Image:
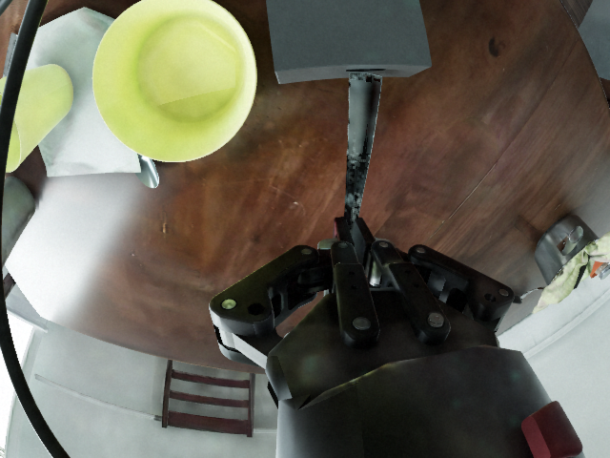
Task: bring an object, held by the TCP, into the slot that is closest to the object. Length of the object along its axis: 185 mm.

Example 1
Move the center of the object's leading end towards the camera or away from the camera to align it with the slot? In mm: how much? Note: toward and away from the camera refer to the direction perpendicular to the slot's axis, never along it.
Can't tell exactly from this view: somewhere between 0 mm and 11 mm away. A closer look or another angle would help.

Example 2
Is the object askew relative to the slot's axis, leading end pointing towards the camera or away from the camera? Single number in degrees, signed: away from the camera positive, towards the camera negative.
-8

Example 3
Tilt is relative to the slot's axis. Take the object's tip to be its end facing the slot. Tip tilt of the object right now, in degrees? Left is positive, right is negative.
-11°

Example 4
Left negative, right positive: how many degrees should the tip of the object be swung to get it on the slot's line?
-11°

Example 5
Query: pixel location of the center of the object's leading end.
(365, 72)

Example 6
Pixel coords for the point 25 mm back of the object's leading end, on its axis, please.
(362, 117)

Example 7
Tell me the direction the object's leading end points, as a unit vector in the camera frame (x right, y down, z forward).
[0.03, -0.86, -0.50]

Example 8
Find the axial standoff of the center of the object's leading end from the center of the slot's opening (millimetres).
2

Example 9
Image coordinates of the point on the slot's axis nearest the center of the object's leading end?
(365, 73)

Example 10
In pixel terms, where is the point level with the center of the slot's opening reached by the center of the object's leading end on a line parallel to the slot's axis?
(365, 69)

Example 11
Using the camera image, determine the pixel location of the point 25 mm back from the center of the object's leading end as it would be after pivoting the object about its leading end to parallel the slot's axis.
(371, 117)
